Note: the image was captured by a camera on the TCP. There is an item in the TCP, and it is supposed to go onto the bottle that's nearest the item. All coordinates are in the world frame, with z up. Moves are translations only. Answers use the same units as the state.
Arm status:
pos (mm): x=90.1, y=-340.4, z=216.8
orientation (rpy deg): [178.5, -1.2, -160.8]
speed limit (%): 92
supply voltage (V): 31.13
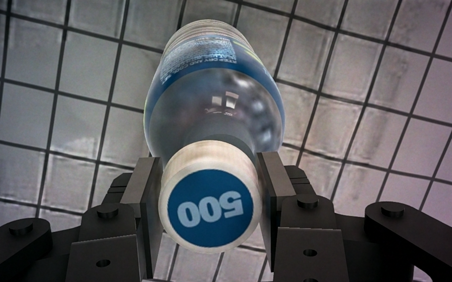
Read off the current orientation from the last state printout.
[178.5, -1.2, -160.8]
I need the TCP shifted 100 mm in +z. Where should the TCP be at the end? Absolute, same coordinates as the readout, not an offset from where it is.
x=90.1, y=-340.4, z=316.8
